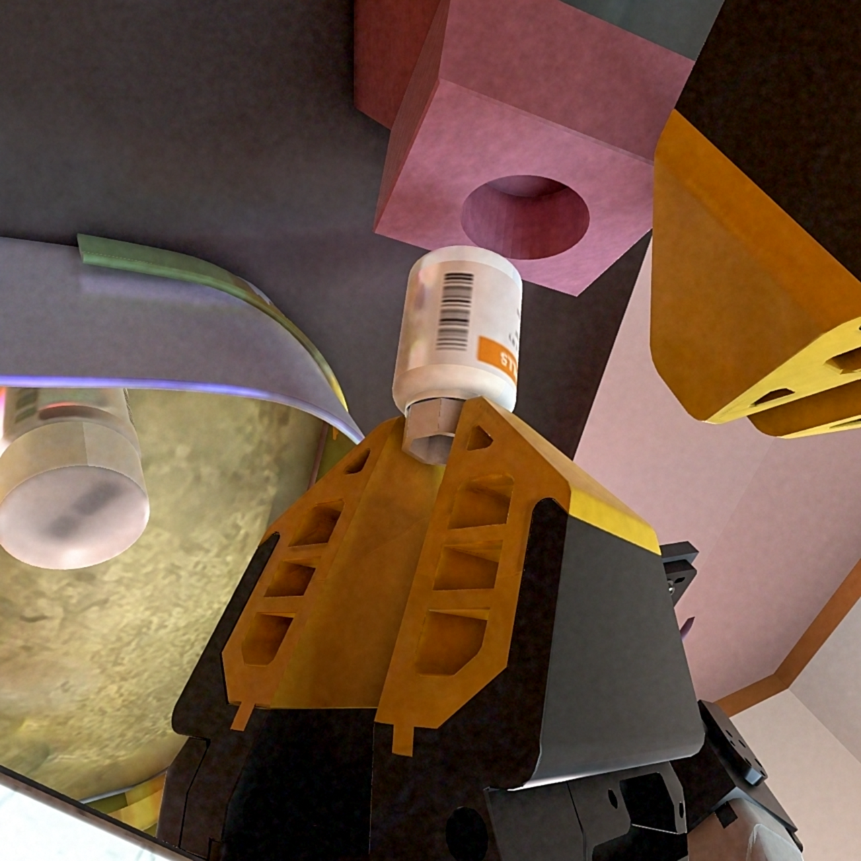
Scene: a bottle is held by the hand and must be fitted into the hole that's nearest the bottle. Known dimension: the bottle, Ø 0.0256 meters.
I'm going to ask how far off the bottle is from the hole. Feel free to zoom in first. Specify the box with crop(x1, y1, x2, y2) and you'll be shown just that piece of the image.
crop(140, 20, 660, 540)
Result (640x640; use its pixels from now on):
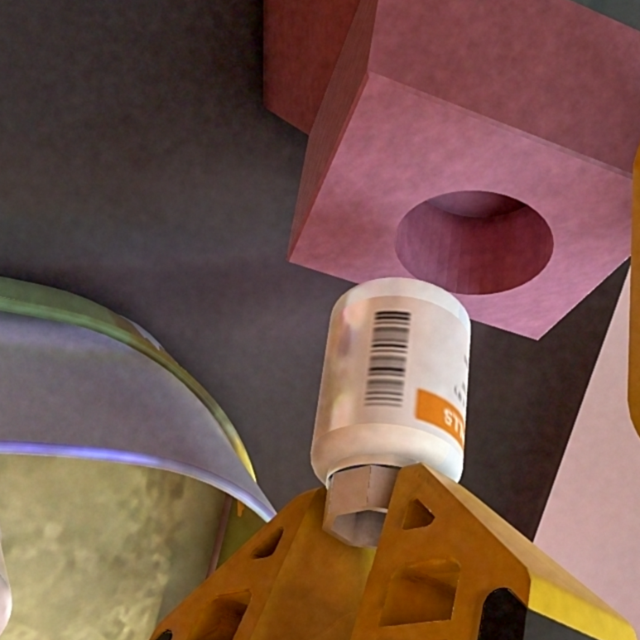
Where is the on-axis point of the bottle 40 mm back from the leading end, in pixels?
[380, 519]
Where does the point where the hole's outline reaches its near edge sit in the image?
[481, 190]
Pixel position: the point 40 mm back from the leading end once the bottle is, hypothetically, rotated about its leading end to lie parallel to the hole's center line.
[375, 524]
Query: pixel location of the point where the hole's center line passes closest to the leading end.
[464, 336]
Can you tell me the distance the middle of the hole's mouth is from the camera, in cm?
16.7 cm
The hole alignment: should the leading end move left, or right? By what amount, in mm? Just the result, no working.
Right, 12.0 mm
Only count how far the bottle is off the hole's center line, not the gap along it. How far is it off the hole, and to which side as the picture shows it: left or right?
12.0 mm to the left
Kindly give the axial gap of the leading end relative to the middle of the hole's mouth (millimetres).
20.3 mm
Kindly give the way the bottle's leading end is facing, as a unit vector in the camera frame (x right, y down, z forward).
[0.11, -0.91, 0.41]
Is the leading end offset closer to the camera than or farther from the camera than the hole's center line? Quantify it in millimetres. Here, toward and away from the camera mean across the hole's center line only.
Closer, 3.2 mm
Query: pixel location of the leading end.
[400, 320]
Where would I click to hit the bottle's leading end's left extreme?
[331, 315]
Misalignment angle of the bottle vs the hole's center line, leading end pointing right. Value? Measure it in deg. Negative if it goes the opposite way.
-1
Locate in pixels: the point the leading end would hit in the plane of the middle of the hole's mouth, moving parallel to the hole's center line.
[411, 231]
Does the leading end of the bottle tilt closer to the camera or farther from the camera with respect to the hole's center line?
Farther
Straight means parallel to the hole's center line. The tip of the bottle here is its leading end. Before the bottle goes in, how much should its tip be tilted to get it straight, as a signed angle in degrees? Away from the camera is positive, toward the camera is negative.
-4°
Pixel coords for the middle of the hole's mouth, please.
[472, 247]
